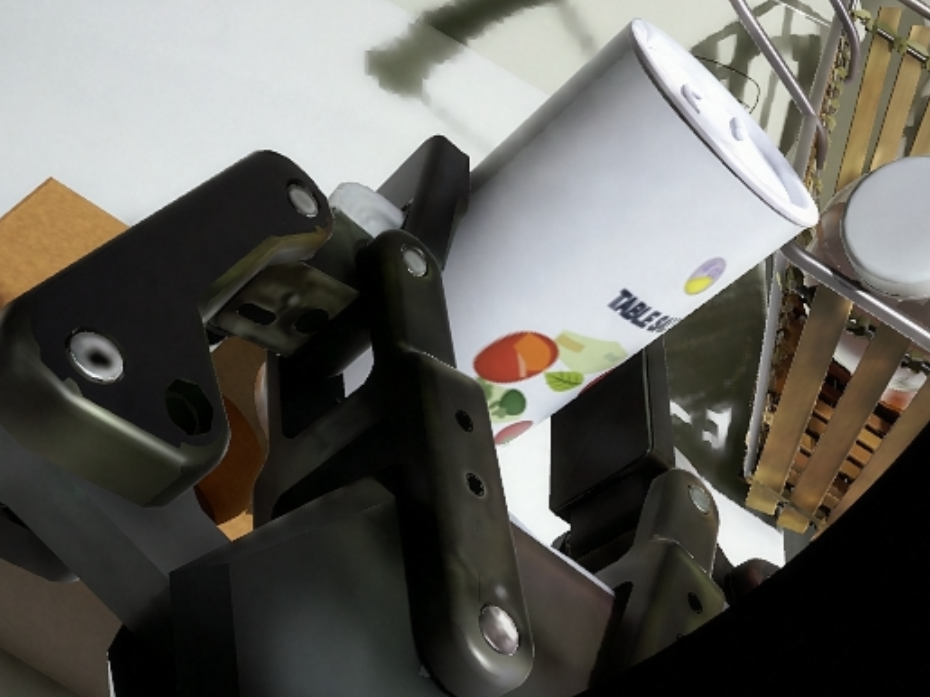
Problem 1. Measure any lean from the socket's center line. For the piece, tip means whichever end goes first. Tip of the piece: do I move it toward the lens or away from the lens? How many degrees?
Away from the lens, 9.3°

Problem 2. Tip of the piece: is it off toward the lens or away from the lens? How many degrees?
Toward the lens, 9.3°

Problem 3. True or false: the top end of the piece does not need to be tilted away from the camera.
True

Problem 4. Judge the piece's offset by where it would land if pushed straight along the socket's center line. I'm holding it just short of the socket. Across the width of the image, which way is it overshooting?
To the right.

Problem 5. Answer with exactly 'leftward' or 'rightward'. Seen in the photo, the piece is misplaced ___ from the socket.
rightward

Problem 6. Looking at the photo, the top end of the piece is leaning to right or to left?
right

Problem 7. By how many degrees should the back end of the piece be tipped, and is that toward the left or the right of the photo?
13.1°, toward the left.
